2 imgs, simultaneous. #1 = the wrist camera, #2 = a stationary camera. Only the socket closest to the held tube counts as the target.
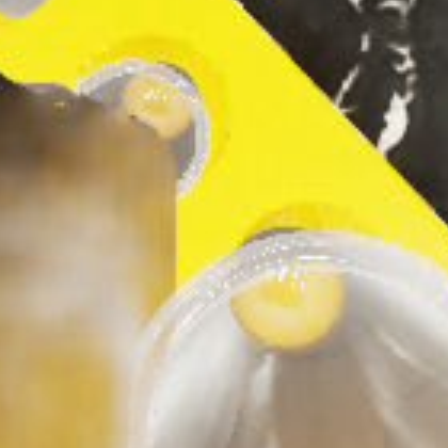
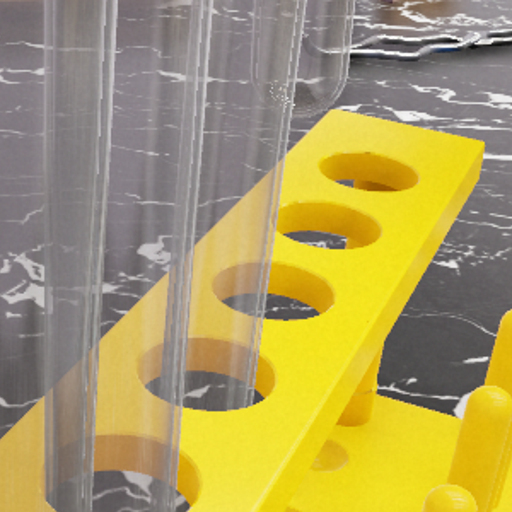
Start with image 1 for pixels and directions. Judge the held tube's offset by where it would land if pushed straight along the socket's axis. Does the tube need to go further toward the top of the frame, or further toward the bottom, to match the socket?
Further toward the bottom
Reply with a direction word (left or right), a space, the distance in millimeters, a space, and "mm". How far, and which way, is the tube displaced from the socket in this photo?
left 5.0 mm
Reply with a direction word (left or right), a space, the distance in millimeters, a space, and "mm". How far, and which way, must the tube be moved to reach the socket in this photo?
right 5.0 mm
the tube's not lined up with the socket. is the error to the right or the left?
to the left
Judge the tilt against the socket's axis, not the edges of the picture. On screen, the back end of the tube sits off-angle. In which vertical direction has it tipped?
Up
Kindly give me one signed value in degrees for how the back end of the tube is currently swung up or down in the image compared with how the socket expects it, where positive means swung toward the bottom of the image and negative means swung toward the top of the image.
-5°
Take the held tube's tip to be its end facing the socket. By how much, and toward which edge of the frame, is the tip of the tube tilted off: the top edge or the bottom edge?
5° toward the bottom edge
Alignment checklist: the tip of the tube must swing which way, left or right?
left
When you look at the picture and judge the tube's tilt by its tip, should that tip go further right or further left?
The tip should go further left.
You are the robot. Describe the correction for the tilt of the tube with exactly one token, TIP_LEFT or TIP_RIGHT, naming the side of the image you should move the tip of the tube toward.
TIP_LEFT
